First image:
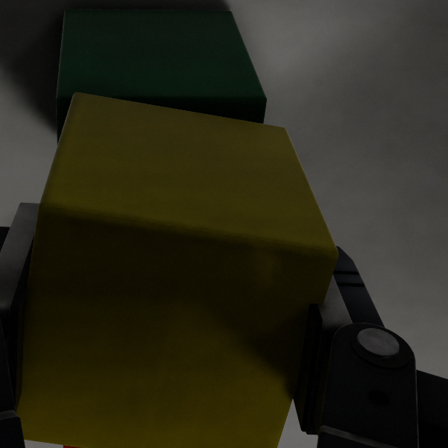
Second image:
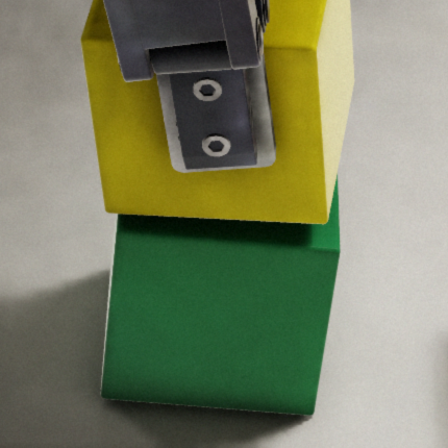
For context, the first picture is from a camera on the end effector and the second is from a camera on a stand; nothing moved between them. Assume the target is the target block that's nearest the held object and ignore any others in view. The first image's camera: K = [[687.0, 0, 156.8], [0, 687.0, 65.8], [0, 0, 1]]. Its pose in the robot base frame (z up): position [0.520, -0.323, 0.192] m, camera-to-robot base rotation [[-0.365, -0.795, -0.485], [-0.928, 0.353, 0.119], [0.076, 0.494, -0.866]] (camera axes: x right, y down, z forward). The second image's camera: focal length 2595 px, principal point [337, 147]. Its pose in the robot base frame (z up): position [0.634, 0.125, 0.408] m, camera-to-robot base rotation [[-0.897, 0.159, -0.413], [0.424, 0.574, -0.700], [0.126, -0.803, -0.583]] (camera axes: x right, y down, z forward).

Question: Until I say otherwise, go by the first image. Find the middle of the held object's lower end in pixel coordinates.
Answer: [161, 202]

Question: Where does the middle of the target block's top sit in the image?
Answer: [158, 182]

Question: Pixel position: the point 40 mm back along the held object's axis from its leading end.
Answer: [163, 315]

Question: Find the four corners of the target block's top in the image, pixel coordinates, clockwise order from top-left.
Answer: [54, 98], [269, 97], [245, 254], [59, 258]

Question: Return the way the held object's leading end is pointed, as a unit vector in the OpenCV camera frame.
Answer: [0.00, -0.33, 0.94]

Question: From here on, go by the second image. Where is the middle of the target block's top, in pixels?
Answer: [230, 174]

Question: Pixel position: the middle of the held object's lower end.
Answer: [233, 146]

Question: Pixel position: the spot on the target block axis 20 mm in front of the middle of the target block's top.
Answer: [239, 102]

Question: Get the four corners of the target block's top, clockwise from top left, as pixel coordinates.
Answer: [125, 100], [337, 120], [341, 251], [115, 232]

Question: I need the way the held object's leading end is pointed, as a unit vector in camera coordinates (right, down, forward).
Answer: [0.05, 0.75, 0.65]

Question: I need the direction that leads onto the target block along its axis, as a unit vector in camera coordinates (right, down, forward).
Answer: [-0.13, 0.80, 0.58]

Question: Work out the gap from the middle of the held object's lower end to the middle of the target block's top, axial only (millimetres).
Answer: 8 mm

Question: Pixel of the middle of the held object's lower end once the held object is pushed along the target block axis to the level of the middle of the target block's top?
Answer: [229, 173]

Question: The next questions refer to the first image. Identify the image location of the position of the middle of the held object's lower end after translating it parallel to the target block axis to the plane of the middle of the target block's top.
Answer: [159, 181]

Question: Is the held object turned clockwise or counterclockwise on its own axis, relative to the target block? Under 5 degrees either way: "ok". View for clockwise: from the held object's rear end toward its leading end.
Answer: Clockwise

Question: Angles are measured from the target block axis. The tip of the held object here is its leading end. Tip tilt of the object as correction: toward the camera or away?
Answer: As correction, the tip should be tilted 11° toward the camera.

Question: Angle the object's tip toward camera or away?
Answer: toward
